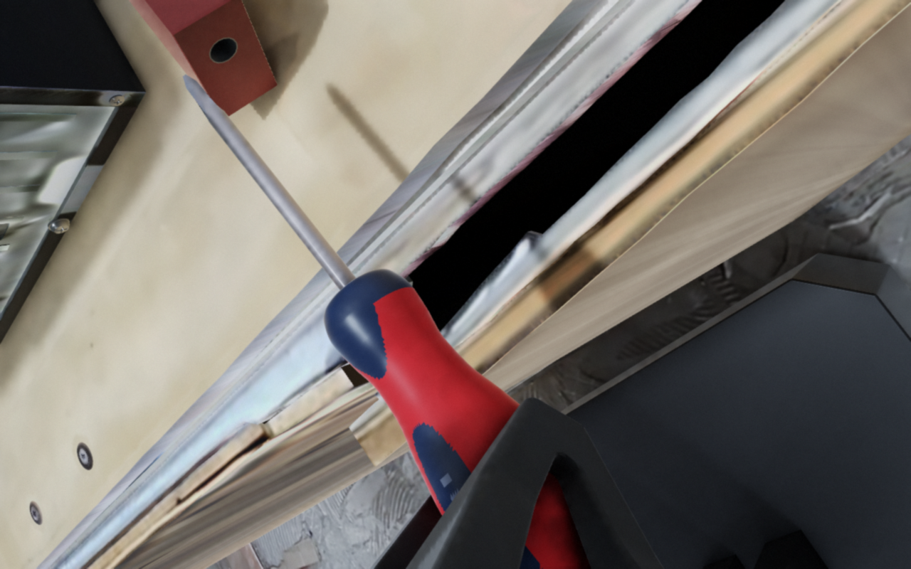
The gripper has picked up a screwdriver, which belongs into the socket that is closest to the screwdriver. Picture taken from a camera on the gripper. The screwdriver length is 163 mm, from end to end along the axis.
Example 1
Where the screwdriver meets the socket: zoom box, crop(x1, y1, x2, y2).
crop(0, 0, 290, 290)
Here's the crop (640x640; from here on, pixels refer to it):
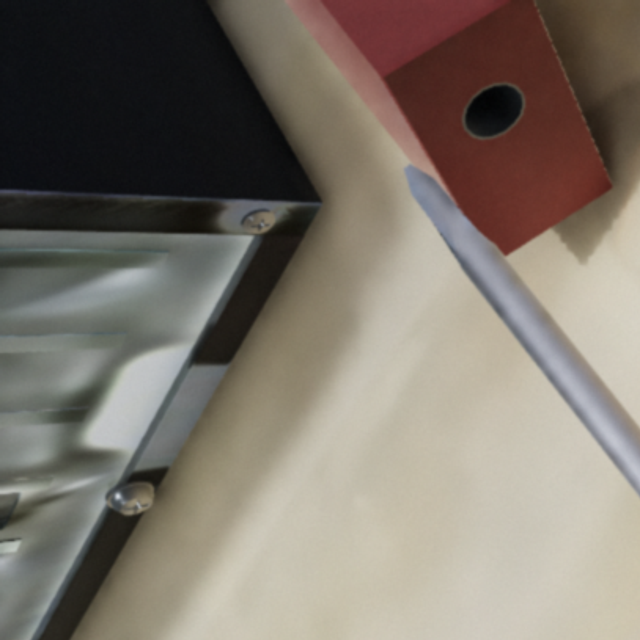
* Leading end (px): (408, 167)
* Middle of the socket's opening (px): (494, 111)
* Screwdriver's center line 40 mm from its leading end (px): (604, 415)
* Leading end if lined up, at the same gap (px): (536, 162)
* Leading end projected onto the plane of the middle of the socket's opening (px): (365, 112)
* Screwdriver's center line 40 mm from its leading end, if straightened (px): (601, 414)
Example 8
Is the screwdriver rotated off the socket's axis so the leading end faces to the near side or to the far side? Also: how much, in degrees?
Near side, 1°
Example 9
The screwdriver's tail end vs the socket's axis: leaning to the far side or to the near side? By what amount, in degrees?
Far side, 1°
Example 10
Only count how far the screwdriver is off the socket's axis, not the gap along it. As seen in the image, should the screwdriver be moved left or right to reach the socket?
Right
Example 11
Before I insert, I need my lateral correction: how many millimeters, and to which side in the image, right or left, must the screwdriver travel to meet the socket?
12.1 mm, right
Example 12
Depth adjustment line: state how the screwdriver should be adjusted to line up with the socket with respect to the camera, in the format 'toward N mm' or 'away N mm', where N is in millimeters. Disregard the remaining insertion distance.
away 12.3 mm
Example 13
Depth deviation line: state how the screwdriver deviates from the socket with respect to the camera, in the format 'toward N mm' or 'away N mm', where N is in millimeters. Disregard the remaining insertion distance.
toward 12.3 mm
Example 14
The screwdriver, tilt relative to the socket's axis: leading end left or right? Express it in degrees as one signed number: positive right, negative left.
0
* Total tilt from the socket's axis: 1°
